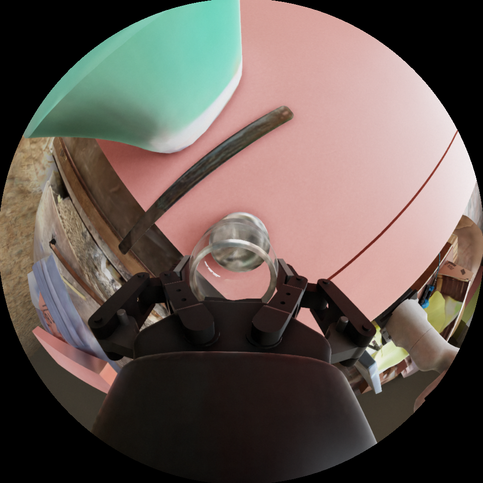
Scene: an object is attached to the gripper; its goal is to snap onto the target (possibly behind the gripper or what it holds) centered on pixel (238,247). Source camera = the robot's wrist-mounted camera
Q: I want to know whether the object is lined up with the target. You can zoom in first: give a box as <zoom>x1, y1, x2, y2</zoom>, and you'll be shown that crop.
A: <zoom>190, 200, 300, 310</zoom>
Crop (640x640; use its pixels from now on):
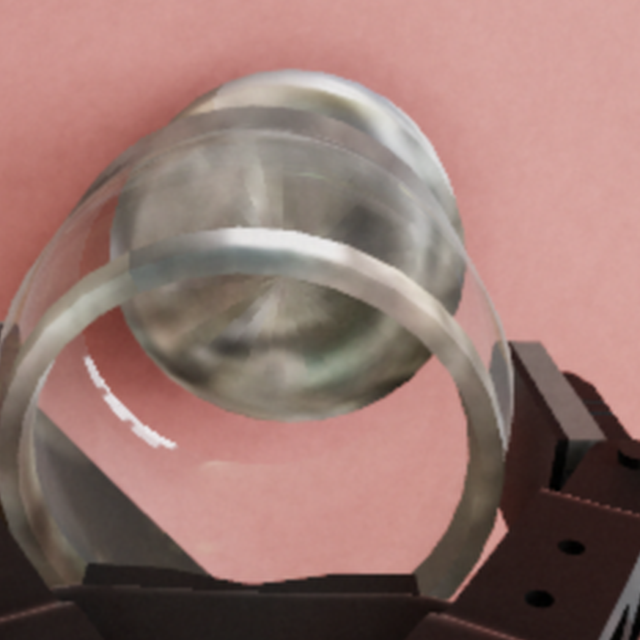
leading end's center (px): (259, 306)
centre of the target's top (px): (283, 273)
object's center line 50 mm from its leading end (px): (250, 441)
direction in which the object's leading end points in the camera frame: [-0.01, -0.31, 0.95]
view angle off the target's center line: 21°
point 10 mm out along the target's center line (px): (279, 293)
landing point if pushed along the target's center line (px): (262, 294)
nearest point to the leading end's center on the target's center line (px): (280, 285)
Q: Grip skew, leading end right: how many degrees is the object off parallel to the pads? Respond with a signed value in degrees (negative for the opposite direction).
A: +1
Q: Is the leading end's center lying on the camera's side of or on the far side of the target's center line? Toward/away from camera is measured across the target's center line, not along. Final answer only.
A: far side
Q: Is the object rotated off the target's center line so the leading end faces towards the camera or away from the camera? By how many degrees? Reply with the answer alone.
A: away, 1°
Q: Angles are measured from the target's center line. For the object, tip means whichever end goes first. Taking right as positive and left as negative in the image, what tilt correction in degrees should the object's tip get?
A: 4°
